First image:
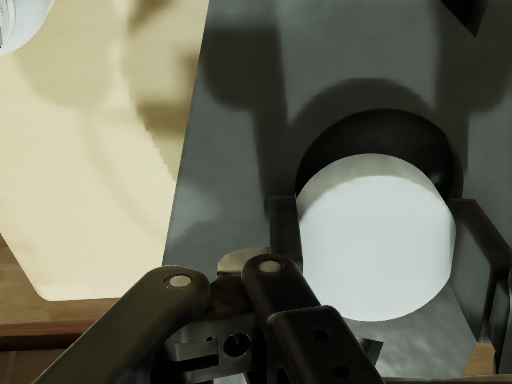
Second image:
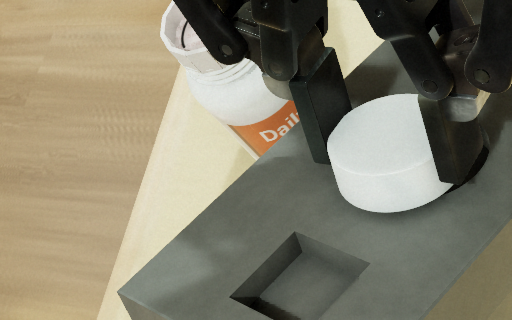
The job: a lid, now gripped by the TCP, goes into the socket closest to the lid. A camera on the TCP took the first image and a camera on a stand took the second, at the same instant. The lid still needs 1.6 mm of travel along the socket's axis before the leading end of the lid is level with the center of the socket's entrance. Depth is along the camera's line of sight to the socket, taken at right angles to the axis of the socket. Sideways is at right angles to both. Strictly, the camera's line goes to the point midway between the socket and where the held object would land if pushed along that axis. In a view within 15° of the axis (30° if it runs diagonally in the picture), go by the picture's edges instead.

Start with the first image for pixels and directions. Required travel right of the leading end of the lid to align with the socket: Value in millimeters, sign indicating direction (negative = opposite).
6.7

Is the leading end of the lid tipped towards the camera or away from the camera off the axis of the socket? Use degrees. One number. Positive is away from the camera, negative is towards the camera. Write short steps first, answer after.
Leading end at (366, 225)
10 mm back along its center line: (371, 240)
If it were straight, that would be at (371, 241)
The difference has a component of 0.9 px towards the camera
At about 3.22 px/mm, that's 0.9 / 3.22 = 0.3 mm
Its tail end leans asin(0.3 / 10) = 2° that way, so its leading end points away from the camera
=> 2

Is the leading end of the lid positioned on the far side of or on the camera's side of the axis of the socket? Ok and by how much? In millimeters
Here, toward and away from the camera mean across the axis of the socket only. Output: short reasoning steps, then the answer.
The first image: leading end at (366, 225), socket at (378, 189)
The second image: leading end at (400, 169), socket at (421, 154)
Let g be the gap along the axis, d the offset away from the first image's camera, and s the offset to the right in the first image
s ≈ -6.7 mm
In the first image it looks 8.3 mm out along the axis: 0.41 g + 0.91 d + 0.04 s = 8.3
In the second image it looks -3.3 mm out along the axis: 0.77 g - 0.62 d - 0.13 s = -3.3
Solving: g = 1.6 mm, d = 8.7 mm
=> far side, 8.7 mm
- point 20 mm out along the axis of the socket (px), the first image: (390, 220)
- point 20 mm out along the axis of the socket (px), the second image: (409, 110)
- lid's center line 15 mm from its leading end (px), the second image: (390, 136)
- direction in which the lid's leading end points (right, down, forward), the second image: [0.28, 0.76, 0.58]
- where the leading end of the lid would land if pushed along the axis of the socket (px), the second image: (401, 173)
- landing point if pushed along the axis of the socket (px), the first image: (365, 223)
